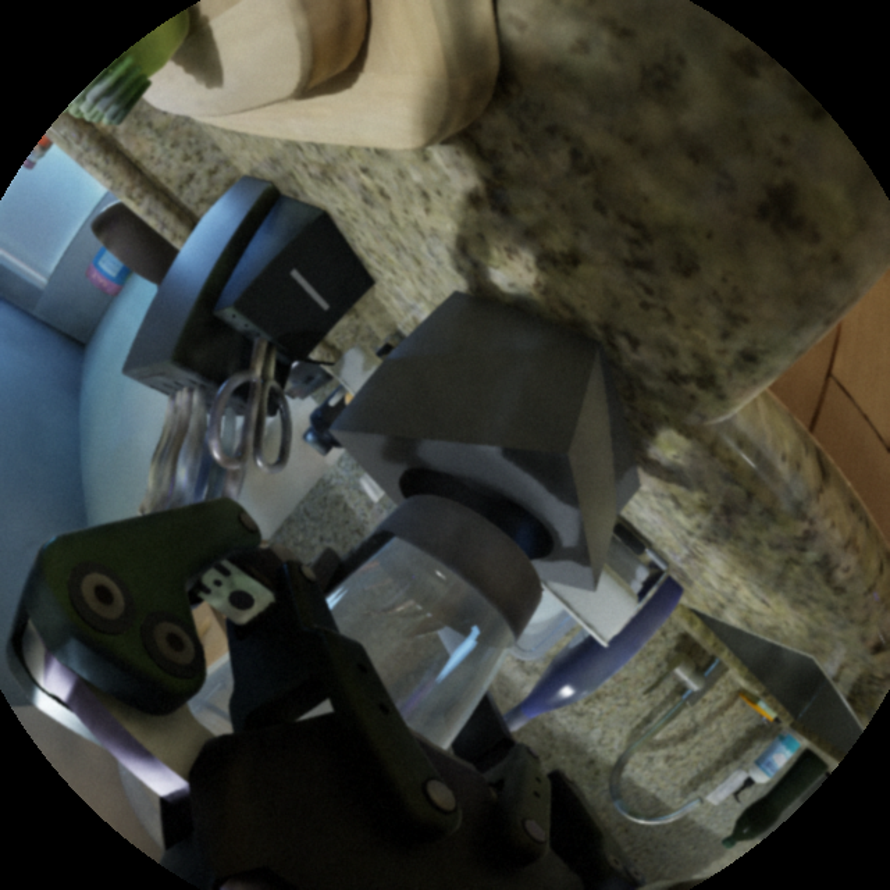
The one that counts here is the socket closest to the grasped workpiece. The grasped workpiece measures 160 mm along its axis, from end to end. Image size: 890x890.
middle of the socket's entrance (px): [473, 521]
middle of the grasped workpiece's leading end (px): [470, 553]
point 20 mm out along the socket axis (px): [455, 558]
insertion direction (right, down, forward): [0.44, -0.76, 0.48]
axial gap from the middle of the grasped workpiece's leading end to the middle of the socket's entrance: 16.6 mm
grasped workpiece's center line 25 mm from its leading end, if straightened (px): [445, 604]
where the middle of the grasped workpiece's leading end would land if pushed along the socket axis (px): [485, 522]
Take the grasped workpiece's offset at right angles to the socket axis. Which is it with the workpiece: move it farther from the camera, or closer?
Move it farther from the camera, 5.8 mm.
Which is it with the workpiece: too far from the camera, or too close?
Too close to the camera, 5.8 mm.
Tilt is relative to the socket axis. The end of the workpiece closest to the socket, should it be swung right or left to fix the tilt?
It should be swung left.
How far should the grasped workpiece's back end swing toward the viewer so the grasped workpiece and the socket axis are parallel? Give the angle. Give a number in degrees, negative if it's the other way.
-9
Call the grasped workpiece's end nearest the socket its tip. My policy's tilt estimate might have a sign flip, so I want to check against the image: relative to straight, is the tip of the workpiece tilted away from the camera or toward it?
The tip is tilted away from the camera.
